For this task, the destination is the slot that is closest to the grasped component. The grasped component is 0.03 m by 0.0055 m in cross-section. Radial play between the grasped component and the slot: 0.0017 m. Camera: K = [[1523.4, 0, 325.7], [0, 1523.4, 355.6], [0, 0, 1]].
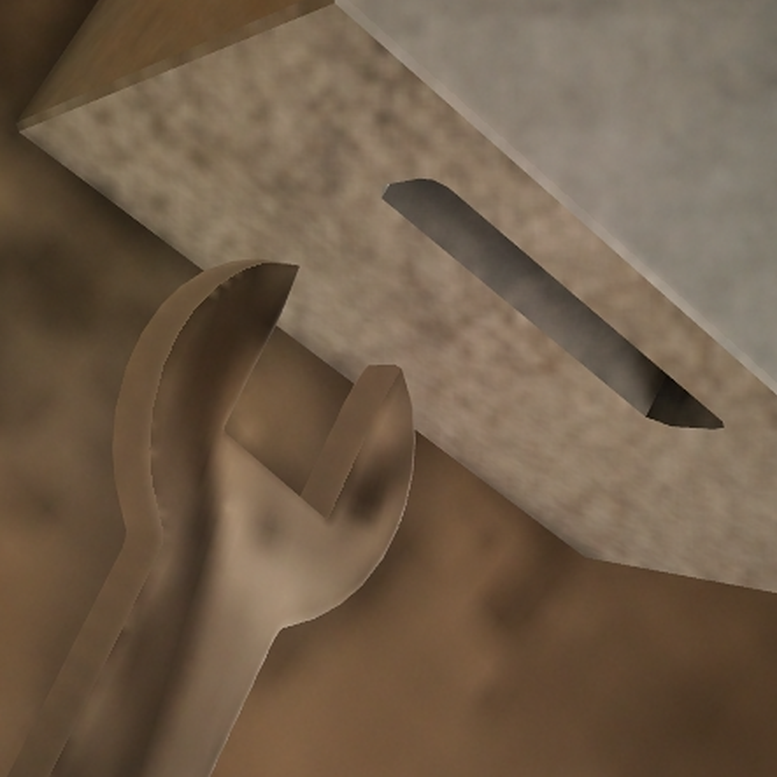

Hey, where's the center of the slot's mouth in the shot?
(555,312)

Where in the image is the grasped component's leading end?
(333,316)

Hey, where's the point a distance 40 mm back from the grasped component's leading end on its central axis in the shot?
(127,758)

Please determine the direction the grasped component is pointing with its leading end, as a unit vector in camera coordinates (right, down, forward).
[0.38, -0.82, 0.42]

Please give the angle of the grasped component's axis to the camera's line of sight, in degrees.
64°

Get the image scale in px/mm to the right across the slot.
13.1

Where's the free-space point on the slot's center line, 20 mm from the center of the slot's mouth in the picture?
(434,538)

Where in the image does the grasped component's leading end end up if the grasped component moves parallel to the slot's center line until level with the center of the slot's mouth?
(361,269)

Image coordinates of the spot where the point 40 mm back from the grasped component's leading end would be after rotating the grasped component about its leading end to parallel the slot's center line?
(86,743)

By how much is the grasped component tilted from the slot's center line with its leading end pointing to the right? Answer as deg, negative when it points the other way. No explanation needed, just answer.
-5

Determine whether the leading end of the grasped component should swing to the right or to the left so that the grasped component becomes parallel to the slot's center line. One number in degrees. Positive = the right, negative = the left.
5

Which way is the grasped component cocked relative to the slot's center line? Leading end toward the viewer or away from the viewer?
away

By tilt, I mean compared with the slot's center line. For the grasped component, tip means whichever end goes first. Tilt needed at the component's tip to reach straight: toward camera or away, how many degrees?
Toward, 9°

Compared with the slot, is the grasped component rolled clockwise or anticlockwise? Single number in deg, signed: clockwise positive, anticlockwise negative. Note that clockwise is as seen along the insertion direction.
13

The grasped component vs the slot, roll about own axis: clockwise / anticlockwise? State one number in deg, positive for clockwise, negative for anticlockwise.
13

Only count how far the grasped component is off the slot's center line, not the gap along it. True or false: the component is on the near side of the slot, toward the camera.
False

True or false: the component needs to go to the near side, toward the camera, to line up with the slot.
True
